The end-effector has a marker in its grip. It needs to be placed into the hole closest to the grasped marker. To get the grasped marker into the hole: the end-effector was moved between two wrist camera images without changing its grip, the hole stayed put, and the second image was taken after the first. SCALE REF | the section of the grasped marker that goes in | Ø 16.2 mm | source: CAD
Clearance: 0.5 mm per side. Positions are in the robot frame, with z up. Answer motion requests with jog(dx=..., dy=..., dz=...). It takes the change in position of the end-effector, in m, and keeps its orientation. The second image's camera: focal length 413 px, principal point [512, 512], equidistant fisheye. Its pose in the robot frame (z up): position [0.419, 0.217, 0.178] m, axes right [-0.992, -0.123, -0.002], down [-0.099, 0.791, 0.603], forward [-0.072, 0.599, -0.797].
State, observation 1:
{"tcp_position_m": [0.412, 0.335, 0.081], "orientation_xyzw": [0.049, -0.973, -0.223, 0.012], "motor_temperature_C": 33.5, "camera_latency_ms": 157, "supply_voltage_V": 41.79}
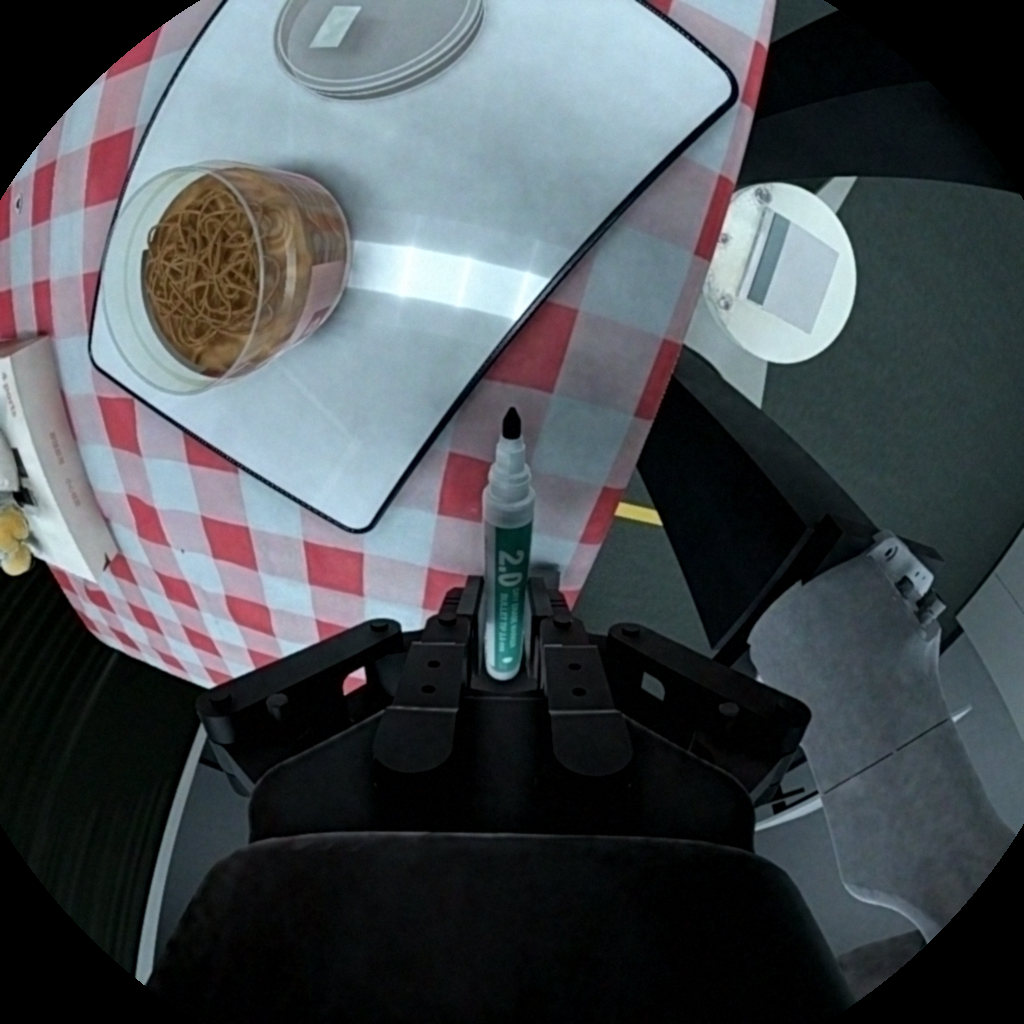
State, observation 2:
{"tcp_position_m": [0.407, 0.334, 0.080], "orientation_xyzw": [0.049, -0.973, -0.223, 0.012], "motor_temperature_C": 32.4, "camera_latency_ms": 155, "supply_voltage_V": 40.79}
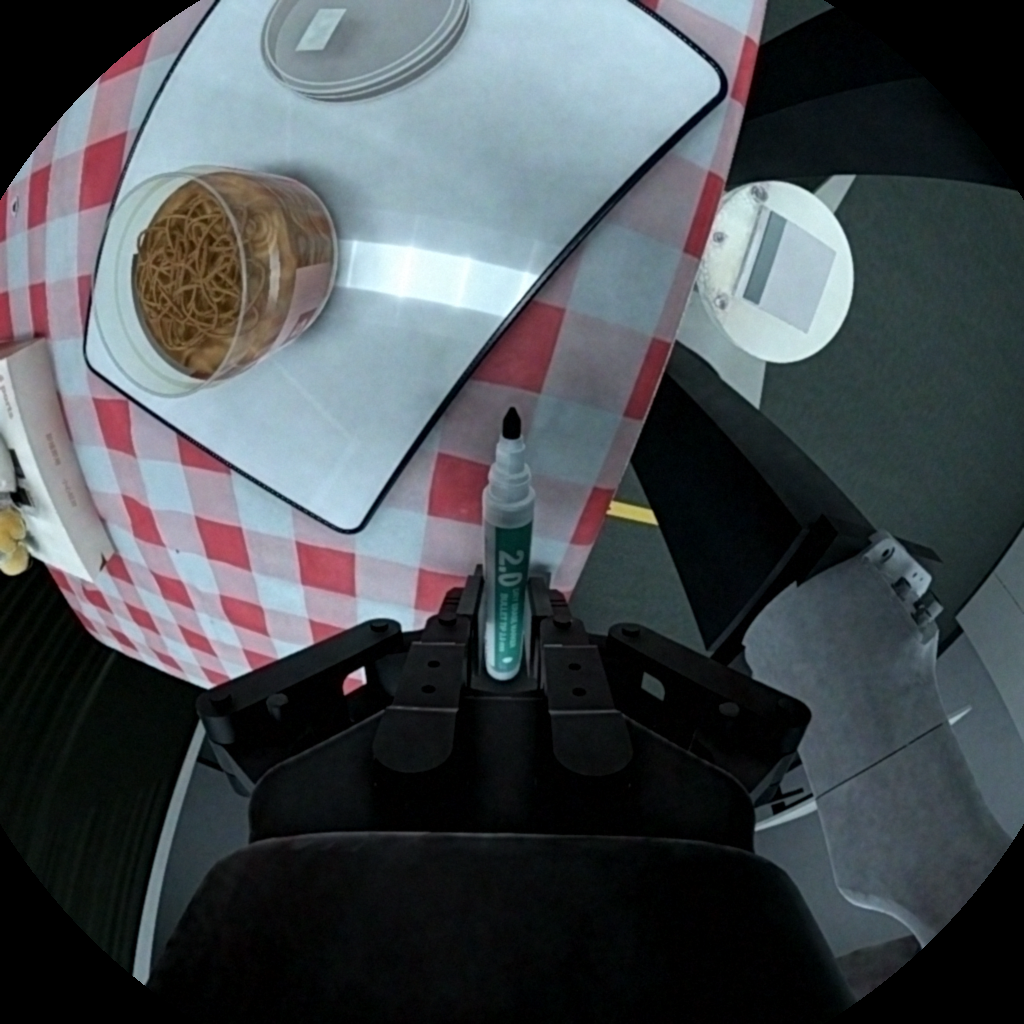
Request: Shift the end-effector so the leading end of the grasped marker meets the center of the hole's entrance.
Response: jog(dx=0.001, dy=0.003, dz=-0.005)
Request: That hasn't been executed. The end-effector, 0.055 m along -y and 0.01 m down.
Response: jog(dx=0.000, dy=-0.055, dz=-0.010)
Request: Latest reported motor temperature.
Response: 32.4 C
